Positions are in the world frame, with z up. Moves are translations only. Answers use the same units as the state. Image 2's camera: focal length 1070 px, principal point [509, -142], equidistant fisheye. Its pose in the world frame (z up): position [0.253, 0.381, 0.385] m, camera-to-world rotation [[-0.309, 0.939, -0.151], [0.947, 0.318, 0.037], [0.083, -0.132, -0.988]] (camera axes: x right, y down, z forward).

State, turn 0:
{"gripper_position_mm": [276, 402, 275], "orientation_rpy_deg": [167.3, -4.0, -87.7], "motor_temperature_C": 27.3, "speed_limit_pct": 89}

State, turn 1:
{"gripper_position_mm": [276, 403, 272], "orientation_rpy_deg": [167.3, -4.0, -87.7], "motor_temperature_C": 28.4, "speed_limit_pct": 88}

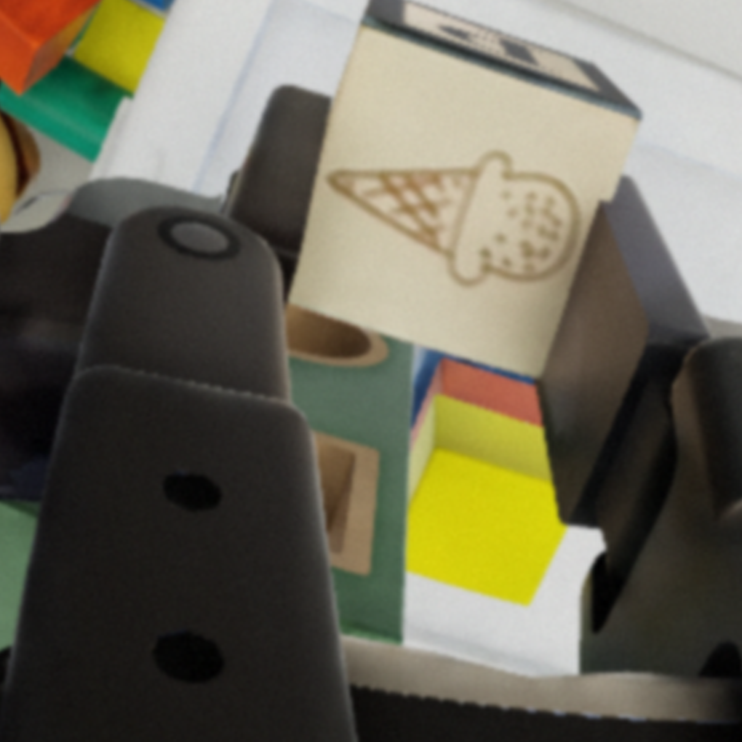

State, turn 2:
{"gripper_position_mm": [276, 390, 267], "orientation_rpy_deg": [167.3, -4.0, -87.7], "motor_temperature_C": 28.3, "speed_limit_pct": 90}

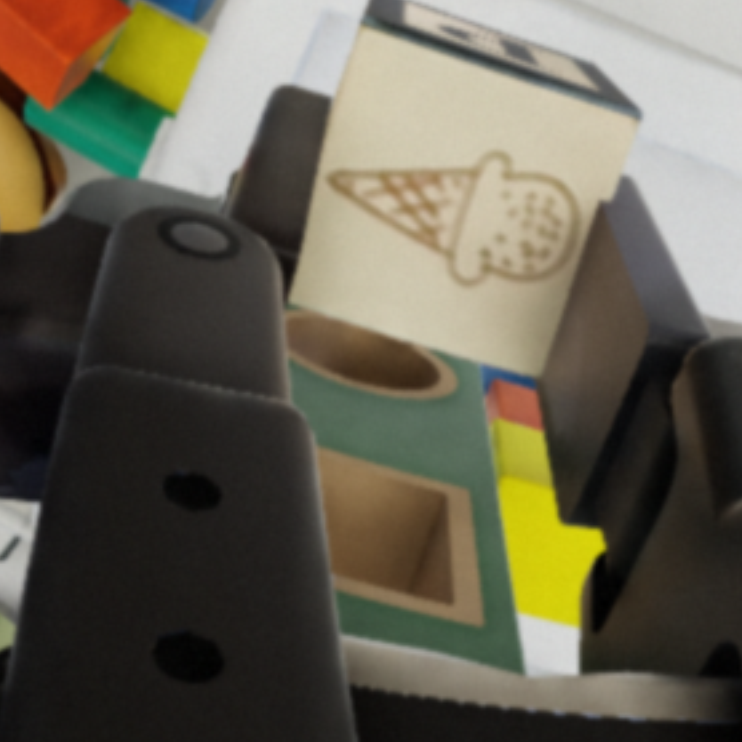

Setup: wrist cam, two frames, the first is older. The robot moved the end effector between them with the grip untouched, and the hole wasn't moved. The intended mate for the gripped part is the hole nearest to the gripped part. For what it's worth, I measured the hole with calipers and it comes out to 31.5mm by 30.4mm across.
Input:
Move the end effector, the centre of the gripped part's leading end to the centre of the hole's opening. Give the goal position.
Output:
[308, 390, 264]
